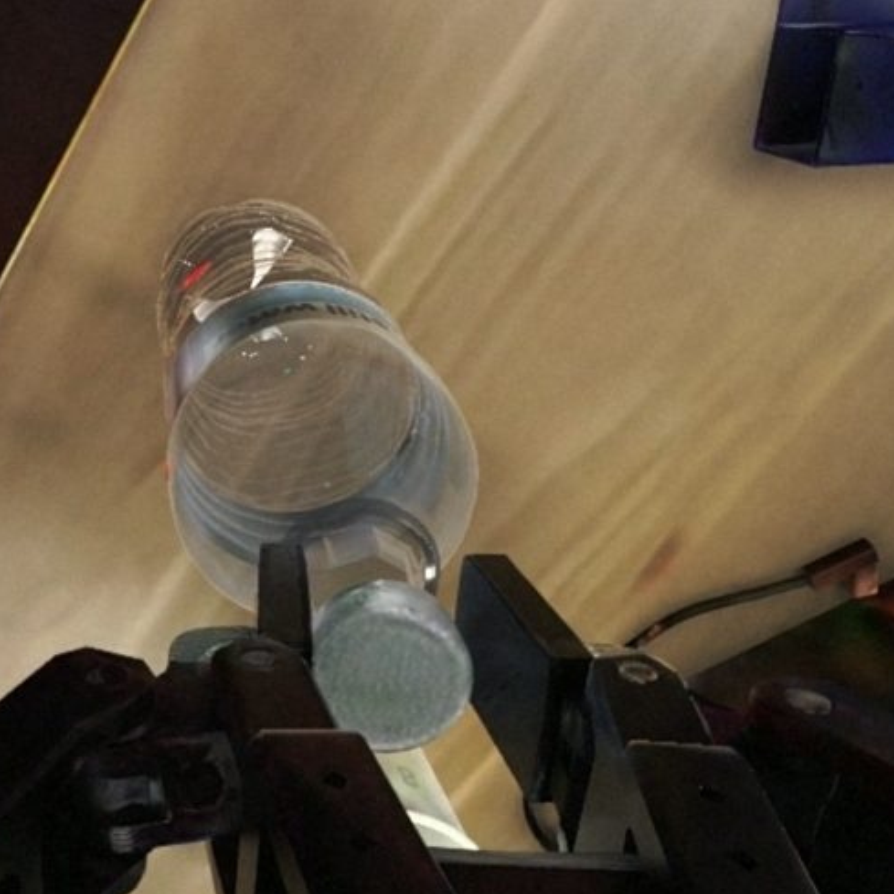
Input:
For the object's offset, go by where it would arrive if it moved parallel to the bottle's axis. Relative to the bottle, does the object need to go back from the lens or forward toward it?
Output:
Forward toward the lens, 6.5 mm.

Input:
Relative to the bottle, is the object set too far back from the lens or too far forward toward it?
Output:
Too far back from the lens, 6.5 mm.

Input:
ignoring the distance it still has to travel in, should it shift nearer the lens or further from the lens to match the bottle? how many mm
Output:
nearer the lens, 6.5 mm

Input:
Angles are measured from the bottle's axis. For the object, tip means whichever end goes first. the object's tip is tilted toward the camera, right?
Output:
no

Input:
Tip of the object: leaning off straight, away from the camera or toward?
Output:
Away

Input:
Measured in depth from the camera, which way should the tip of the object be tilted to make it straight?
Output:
Toward the camera
